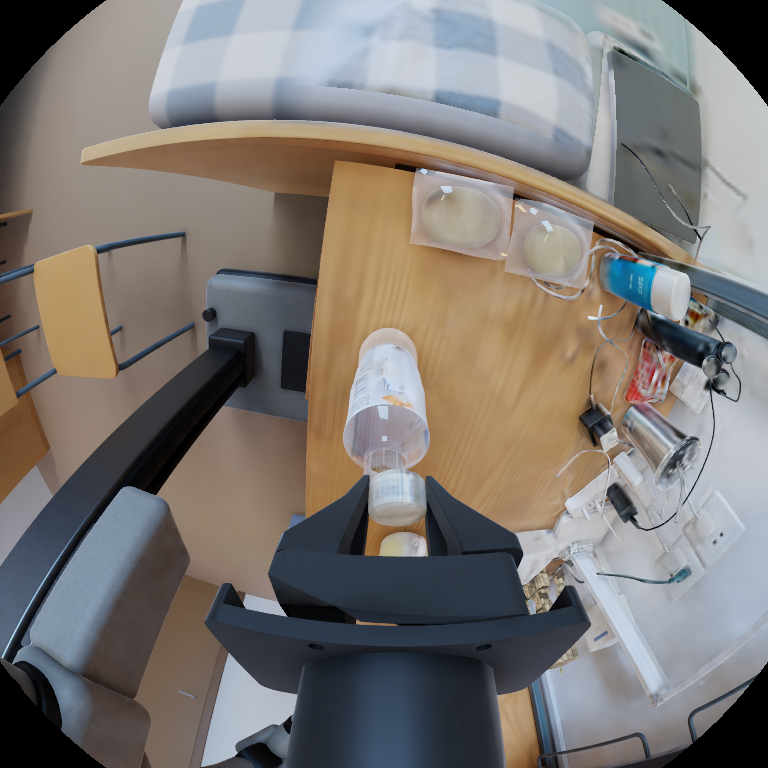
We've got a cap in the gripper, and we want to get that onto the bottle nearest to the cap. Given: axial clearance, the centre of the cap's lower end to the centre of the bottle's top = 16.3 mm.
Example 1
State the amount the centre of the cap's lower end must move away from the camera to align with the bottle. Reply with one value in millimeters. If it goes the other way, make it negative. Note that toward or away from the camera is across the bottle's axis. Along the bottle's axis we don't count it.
12.8

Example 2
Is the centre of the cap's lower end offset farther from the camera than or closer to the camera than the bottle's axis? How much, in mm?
Closer, 12.8 mm

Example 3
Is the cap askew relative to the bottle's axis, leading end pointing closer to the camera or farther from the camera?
Closer

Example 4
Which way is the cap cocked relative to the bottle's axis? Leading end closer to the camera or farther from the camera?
Closer

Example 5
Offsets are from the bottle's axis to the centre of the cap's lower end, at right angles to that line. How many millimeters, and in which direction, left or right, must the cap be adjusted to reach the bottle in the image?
7.3 mm, left

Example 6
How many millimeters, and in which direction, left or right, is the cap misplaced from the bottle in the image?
7.3 mm, right

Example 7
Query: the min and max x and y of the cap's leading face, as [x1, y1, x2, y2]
[370, 468, 422, 496]

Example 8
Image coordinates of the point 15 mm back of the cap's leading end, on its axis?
[397, 507]

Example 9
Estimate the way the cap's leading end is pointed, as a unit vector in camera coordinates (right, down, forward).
[0.00, -0.63, 0.77]

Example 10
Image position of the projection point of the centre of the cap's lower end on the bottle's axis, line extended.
[382, 499]

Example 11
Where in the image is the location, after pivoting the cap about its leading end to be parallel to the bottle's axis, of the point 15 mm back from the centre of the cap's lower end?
[397, 504]

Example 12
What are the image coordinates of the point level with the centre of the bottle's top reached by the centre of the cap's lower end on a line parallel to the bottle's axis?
[396, 462]
